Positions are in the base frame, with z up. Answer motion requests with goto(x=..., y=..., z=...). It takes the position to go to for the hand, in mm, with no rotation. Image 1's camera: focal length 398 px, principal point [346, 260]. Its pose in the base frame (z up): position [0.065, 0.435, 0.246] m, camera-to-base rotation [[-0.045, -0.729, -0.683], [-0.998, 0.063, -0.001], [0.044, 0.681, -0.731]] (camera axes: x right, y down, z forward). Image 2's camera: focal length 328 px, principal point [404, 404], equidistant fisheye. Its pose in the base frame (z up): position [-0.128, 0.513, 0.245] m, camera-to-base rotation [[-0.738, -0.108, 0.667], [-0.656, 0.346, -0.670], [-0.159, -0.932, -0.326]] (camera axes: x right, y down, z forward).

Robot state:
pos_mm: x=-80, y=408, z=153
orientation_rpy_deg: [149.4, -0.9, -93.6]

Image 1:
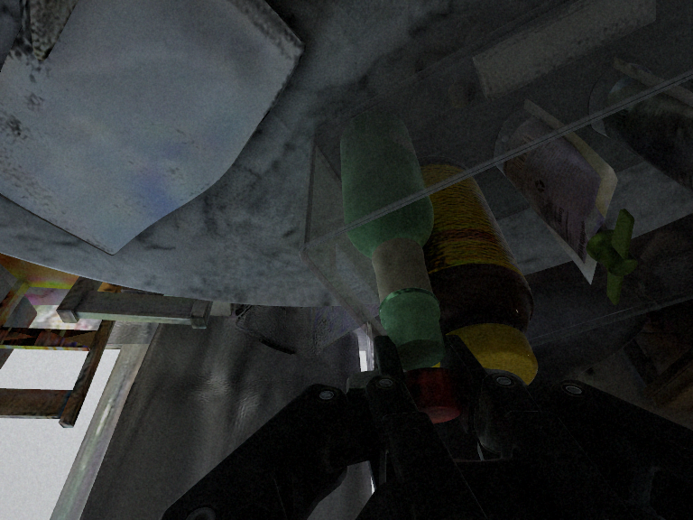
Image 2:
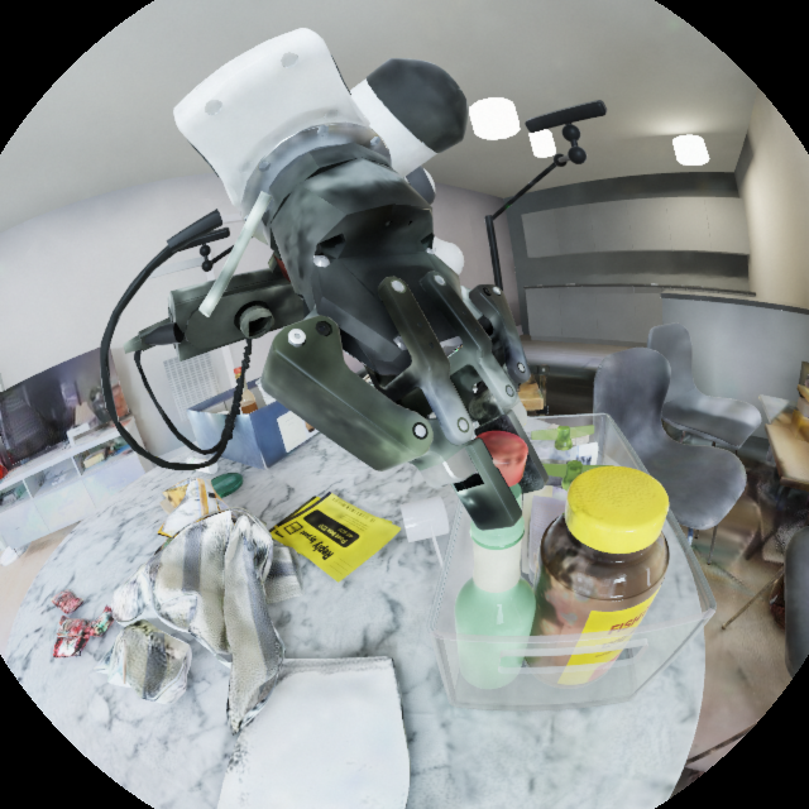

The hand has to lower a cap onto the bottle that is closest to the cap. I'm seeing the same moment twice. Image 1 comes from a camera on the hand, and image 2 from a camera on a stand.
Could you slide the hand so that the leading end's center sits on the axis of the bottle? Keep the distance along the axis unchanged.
goto(x=-80, y=408, z=153)
